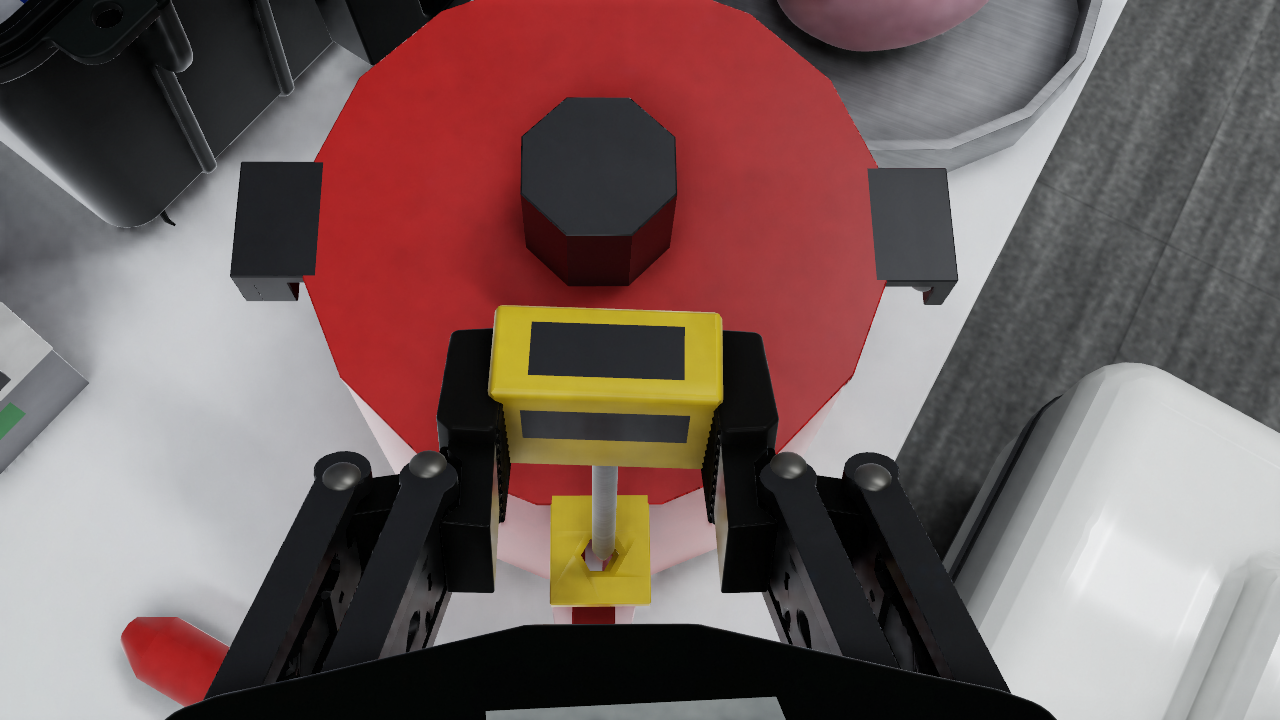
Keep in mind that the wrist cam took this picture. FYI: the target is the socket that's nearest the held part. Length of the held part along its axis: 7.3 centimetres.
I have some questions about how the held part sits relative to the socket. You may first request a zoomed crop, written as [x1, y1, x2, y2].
[520, 470, 670, 620]
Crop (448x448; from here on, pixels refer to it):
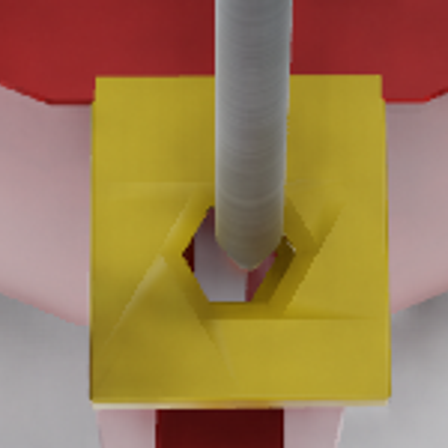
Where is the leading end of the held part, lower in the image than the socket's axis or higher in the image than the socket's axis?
Lower
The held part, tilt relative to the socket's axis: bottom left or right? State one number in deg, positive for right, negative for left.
0.3
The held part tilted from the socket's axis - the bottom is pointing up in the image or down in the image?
Down
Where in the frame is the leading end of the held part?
(248, 259)
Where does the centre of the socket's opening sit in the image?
(238, 250)
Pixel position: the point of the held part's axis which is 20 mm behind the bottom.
(251, 127)
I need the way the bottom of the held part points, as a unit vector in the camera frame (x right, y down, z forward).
[-0.03, 0.50, 0.87]
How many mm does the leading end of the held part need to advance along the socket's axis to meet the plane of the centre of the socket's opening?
Hard to tell from nearly end-on: probably 0 to 19 mm. A side view would help.
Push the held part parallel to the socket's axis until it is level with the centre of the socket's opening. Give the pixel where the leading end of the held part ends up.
(248, 264)
